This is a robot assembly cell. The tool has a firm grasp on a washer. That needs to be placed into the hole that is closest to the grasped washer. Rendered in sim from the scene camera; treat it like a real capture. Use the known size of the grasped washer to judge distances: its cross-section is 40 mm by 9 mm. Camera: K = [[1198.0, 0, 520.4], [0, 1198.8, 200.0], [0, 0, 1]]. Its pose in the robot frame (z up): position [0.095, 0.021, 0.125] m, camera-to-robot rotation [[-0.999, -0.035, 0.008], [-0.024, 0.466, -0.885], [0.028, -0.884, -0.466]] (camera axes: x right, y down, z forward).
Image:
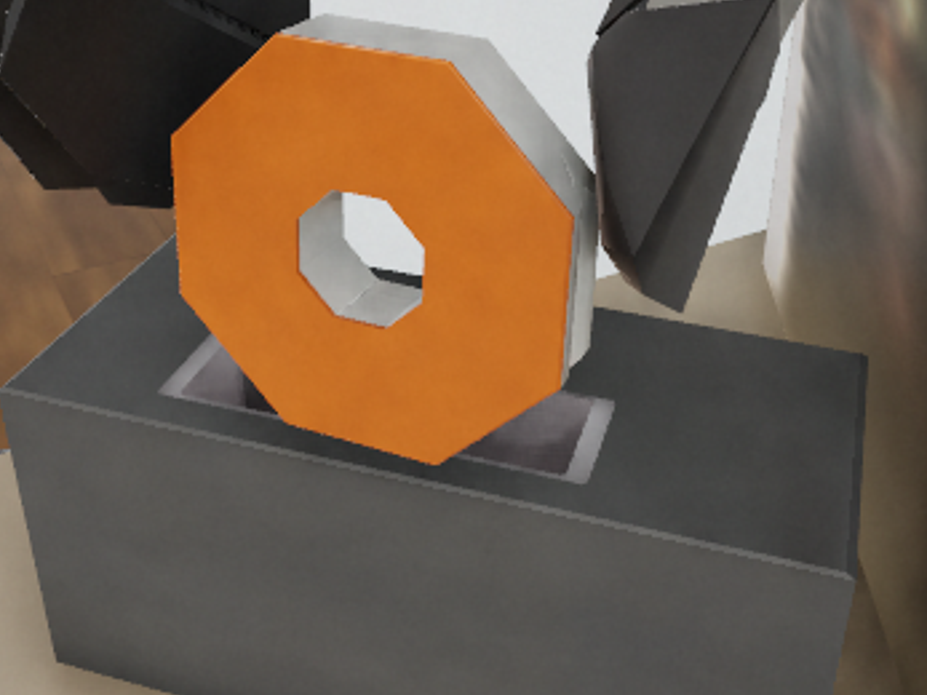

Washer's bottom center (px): (379, 422)
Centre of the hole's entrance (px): (387, 397)
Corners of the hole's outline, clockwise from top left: (235, 330), (594, 400), (565, 475), (178, 393)
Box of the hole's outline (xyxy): [178, 330, 594, 475]
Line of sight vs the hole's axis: 52.9 degrees
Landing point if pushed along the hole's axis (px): (380, 461)

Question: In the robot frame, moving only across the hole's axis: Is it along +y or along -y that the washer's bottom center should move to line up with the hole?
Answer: -y

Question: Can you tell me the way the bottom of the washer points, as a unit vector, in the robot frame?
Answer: [0.02, 0.09, -1.00]

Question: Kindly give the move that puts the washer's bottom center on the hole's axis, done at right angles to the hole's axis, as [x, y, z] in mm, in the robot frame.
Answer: [0.7, -10.8, 0.0]

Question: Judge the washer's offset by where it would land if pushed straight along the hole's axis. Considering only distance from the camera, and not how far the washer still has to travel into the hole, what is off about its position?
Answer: It is too close to the camera

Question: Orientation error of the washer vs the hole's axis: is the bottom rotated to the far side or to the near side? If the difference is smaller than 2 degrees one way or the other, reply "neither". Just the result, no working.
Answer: Near side

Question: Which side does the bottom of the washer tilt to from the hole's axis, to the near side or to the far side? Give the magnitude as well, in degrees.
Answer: Near side, 4.7 degrees

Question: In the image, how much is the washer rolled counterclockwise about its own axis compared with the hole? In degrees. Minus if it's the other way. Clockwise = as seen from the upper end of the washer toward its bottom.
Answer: -5.3

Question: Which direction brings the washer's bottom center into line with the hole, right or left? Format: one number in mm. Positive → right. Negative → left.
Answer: 0.9

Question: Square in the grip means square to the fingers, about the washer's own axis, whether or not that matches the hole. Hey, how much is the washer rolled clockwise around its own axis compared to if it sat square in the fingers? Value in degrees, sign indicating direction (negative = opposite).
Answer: 6.3

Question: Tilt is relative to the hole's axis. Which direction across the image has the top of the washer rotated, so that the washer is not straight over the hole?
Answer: Right

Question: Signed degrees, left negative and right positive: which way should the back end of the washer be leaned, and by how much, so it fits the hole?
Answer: -2.1°

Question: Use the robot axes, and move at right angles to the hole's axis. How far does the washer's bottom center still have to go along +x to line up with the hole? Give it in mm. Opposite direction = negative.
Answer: 0.7
